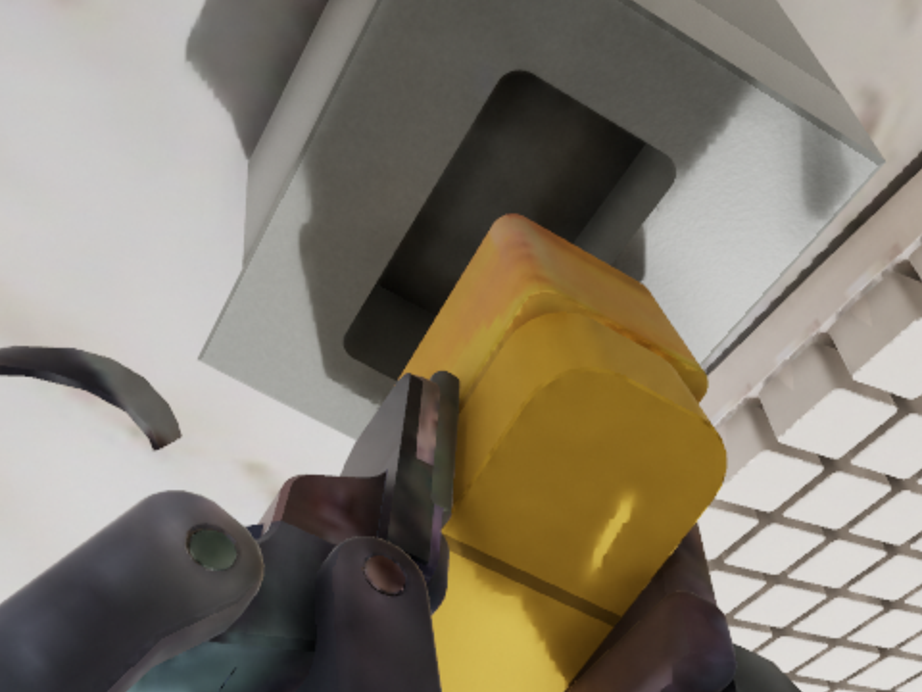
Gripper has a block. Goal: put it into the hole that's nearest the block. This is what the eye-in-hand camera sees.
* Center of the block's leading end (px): [487, 397]
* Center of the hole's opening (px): [496, 265]
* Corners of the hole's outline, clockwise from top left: [510, 60], [686, 166], [485, 427], [335, 349]
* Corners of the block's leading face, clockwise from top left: [504, 204], [659, 293], [473, 561], [327, 494]
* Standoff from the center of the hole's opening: 12.7 mm
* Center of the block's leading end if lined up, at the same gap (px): [491, 300]
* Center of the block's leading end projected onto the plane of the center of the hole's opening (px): [492, 359]
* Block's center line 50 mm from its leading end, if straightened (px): [460, 600]

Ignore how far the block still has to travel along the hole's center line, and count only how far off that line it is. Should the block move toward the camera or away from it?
toward

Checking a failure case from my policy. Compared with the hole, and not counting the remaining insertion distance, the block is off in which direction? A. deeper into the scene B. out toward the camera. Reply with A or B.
A

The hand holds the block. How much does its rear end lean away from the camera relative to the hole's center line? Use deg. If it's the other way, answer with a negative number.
-11.4

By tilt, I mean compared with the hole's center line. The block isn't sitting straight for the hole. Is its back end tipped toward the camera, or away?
Toward

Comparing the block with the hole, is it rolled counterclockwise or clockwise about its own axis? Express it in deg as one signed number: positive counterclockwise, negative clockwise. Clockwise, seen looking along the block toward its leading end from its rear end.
-0.8
